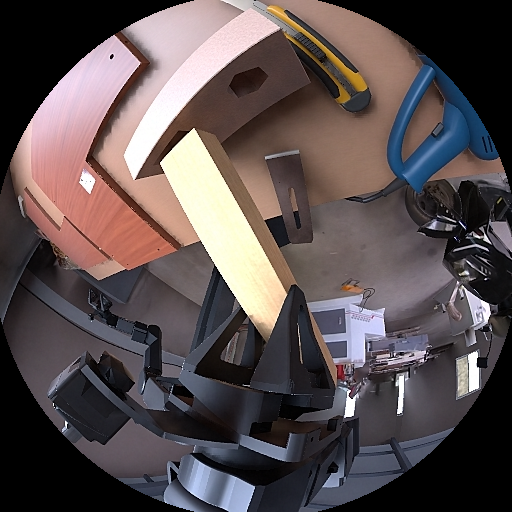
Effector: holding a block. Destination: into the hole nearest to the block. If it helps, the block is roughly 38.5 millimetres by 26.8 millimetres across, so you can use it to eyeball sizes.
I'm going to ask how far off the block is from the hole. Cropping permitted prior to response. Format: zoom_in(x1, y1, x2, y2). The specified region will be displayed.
zoom_in(80, 30, 340, 290)
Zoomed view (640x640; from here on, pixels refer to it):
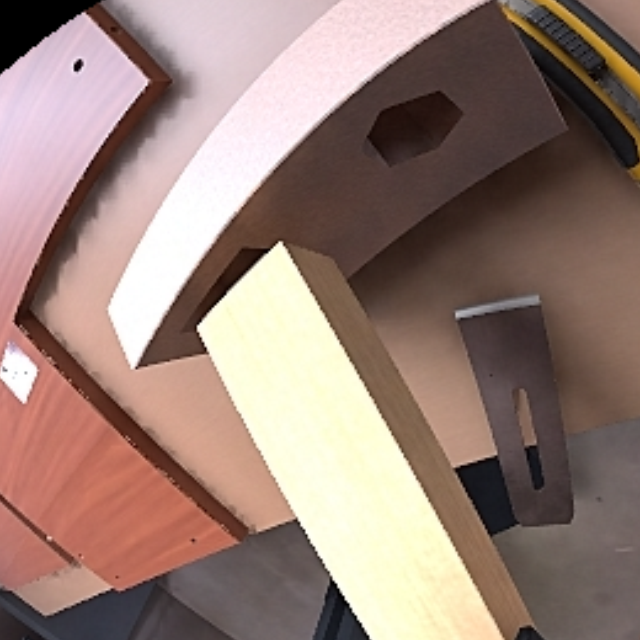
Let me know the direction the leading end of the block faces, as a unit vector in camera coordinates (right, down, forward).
[-0.48, -0.85, -0.20]
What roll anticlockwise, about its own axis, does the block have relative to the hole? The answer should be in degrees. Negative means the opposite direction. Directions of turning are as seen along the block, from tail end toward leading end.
-9
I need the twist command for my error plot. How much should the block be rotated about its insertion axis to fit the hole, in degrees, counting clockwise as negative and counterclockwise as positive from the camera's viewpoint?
9°
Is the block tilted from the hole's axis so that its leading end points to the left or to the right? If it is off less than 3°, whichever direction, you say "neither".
neither
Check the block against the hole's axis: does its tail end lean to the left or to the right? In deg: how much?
0°
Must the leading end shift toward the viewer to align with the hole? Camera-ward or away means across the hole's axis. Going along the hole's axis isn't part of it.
No
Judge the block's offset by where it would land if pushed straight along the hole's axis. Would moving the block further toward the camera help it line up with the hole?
No
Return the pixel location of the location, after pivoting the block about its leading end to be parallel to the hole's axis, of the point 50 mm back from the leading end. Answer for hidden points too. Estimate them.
[337, 423]
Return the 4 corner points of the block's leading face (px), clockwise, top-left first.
[280, 239], [332, 257], [251, 327], [195, 327]
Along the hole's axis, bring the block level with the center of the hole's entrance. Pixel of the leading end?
[248, 262]
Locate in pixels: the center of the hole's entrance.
[243, 291]
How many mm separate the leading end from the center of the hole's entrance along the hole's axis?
11.9 mm
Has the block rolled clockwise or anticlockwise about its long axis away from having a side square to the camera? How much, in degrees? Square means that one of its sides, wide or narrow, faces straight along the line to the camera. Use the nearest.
Anticlockwise, 30°
